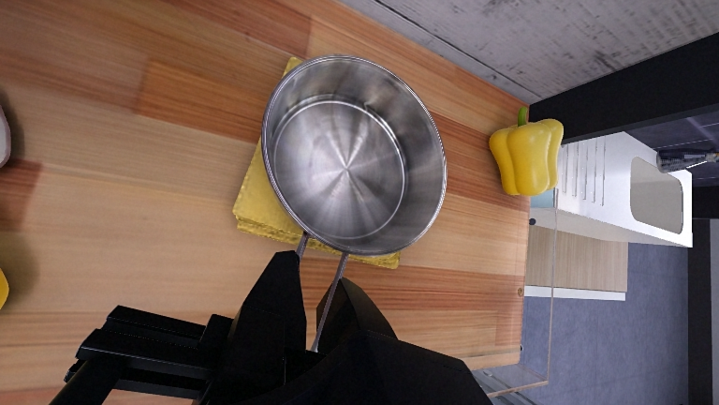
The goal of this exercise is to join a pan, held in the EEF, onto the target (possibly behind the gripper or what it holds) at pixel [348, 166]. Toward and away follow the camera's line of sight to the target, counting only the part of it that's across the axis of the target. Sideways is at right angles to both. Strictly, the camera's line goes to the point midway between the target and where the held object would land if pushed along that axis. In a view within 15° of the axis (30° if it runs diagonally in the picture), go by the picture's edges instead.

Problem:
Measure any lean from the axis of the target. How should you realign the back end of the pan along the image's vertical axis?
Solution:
Tilt it down

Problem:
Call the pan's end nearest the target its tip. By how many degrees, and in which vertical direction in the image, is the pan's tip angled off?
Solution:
4° down

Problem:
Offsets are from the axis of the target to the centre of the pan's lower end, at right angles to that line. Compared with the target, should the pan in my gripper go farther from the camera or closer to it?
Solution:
It should go farther from the camera.

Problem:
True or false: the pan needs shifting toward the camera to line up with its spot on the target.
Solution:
False

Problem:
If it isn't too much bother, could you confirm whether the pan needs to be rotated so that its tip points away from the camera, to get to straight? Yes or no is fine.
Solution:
Yes

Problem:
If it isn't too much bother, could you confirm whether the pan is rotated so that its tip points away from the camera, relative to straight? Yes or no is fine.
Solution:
No
